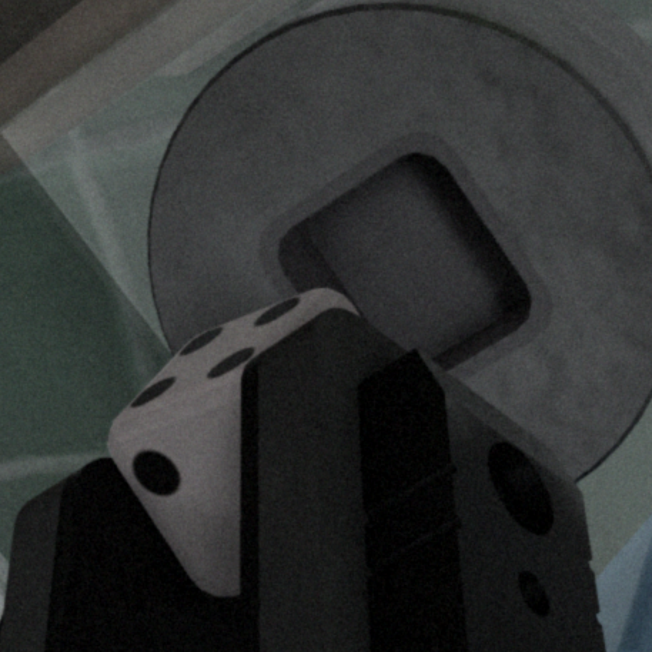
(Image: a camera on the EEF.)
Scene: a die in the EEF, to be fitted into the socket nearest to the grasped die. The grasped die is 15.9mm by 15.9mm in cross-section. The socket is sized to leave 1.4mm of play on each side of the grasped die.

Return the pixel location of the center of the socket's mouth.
(403, 278)

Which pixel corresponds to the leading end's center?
(317, 387)

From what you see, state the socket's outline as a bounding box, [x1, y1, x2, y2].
[264, 139, 545, 410]

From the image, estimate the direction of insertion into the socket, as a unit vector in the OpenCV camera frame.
[0.25, -0.35, 0.90]

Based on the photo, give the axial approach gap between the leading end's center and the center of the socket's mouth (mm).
30.9 mm

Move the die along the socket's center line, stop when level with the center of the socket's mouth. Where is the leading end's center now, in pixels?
(415, 263)

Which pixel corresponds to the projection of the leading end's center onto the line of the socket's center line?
(302, 404)

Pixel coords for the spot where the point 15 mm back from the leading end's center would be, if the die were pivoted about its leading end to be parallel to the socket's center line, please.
(254, 466)

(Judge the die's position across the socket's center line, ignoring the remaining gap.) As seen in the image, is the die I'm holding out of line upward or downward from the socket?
upward

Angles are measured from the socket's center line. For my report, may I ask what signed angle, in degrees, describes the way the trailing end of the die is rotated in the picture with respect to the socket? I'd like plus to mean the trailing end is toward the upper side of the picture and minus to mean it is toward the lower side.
-10°

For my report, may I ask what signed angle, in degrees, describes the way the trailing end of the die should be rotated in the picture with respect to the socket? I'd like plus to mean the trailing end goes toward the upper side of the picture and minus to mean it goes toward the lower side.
+10°

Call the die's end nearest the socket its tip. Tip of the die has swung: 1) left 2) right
2

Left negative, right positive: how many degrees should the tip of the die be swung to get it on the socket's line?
-8°

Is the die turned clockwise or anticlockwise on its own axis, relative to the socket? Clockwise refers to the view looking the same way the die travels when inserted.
clockwise

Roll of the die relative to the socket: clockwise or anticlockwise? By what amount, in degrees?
clockwise, 7 degrees
